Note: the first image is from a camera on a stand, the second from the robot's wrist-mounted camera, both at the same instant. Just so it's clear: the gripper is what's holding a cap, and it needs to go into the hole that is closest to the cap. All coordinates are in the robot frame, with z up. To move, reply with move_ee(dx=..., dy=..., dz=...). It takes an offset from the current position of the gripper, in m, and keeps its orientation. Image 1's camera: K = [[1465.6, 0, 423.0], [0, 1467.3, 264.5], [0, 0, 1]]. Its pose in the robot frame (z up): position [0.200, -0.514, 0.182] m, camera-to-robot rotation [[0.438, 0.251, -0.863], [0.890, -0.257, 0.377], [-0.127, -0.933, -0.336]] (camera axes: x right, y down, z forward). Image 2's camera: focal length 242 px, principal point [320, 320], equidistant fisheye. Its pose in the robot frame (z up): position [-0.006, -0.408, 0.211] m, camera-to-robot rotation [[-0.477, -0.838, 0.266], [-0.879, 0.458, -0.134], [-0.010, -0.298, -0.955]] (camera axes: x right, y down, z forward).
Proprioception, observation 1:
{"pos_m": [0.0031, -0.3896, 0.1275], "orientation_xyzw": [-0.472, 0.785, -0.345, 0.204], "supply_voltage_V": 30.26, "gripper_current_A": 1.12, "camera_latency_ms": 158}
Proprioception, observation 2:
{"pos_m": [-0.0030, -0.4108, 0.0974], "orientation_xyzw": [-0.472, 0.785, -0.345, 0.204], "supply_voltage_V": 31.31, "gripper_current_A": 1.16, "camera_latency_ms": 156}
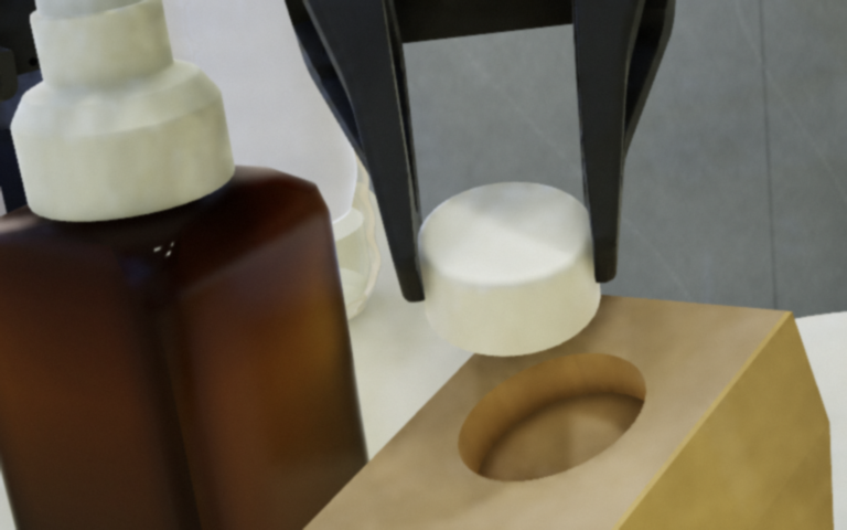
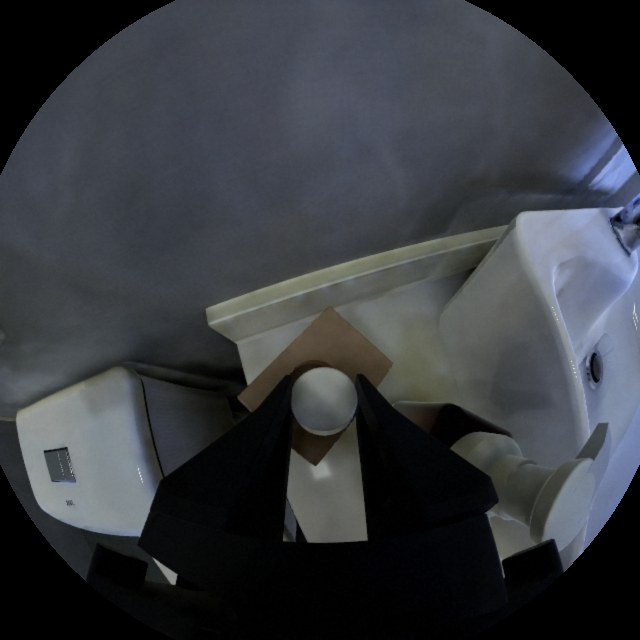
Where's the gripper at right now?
[-0.0030, -0.4108, 0.0974]
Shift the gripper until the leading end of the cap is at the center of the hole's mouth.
move_ee(dx=0.0100, dy=-0.0003, dz=-0.0184)
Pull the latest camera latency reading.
156 ms
